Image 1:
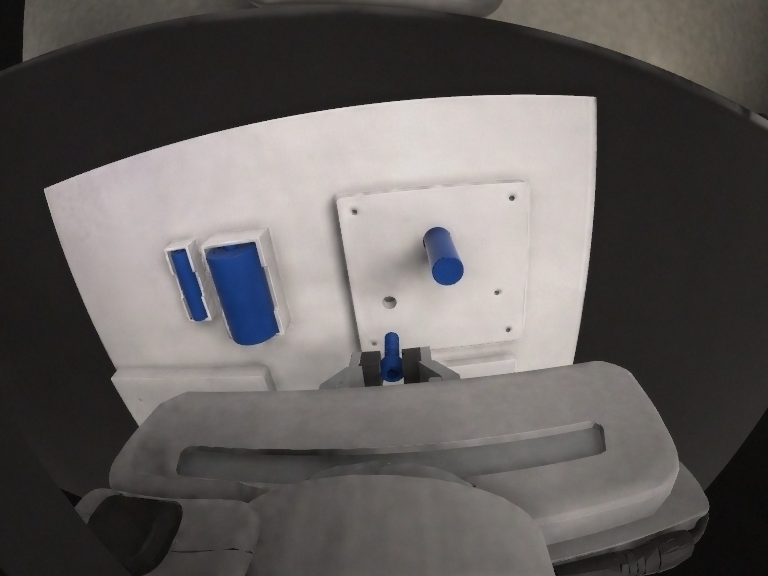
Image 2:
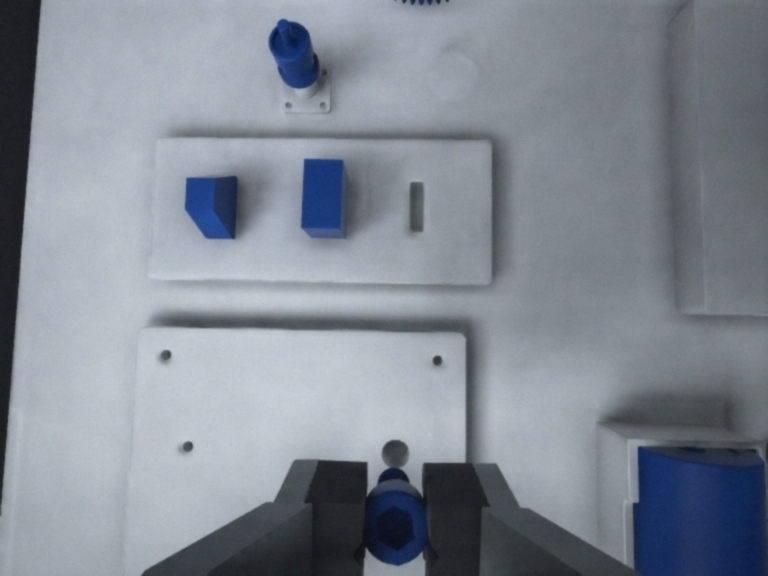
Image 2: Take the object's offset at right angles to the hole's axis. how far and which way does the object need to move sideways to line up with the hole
0.7 mm right
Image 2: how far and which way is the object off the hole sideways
0.7 mm left
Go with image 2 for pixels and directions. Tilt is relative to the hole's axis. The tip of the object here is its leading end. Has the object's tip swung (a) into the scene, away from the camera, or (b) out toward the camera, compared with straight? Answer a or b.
a
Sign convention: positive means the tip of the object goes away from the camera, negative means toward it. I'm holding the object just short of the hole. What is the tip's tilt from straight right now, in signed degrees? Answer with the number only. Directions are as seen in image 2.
7
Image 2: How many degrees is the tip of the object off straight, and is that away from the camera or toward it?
7°, away from the camera
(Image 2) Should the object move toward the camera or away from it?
away
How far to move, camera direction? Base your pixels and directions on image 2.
3.5 mm away from the camera.
